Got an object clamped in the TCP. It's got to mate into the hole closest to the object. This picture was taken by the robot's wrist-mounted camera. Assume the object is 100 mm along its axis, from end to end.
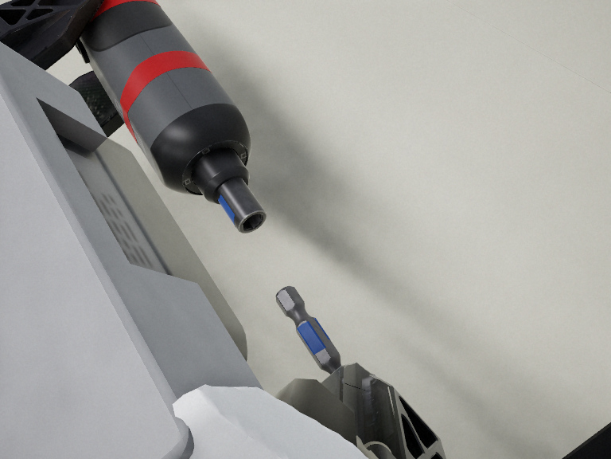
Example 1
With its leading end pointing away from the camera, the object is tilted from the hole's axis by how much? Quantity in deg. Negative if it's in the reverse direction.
-1
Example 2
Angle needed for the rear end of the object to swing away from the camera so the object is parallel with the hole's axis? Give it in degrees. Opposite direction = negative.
-1
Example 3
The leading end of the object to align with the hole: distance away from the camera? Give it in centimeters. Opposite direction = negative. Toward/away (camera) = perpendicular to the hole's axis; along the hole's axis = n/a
-0.51
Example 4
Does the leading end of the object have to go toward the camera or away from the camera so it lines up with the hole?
toward
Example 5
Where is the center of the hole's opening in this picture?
[252, 222]
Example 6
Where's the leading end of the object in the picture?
[283, 291]
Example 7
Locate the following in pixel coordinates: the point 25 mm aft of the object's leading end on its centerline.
[329, 359]
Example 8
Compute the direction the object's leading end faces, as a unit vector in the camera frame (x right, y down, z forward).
[-0.53, -0.73, 0.43]
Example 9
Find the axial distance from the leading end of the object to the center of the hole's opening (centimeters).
2.27 cm
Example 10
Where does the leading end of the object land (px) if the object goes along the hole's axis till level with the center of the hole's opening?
[246, 236]
